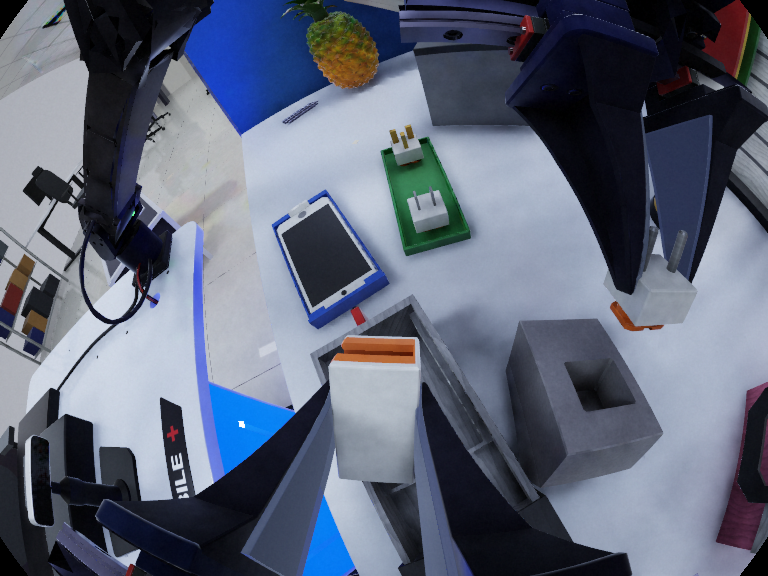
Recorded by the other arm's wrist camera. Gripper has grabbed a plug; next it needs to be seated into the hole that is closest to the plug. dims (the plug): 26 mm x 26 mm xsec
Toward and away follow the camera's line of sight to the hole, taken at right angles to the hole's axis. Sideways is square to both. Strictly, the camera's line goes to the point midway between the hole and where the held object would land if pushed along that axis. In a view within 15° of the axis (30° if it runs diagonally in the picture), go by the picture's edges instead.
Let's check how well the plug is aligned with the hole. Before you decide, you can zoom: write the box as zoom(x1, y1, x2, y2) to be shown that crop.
zoom(490, 230, 760, 500)
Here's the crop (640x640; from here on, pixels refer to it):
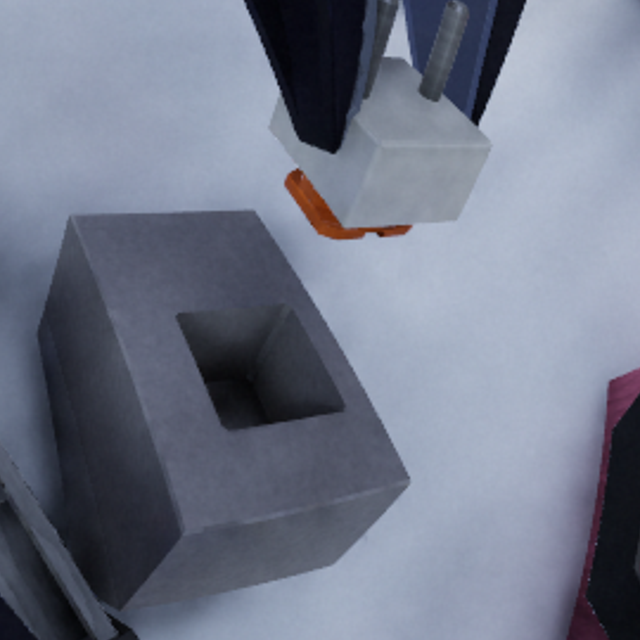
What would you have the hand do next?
Move the plug 1.8 mm left and 7.3 mm towards the camera. Then push it straight in.
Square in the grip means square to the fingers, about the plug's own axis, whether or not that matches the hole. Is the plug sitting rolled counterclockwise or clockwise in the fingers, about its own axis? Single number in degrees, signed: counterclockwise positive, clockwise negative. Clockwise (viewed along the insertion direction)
-2
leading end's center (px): [347, 208]
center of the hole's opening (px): [261, 361]
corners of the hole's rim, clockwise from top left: [173, 313], [289, 303], [348, 410], [223, 431]
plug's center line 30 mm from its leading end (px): [414, 36]
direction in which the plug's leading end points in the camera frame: [0.05, 0.84, 0.55]
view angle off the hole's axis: 50 deg
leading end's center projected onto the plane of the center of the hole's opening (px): [282, 343]
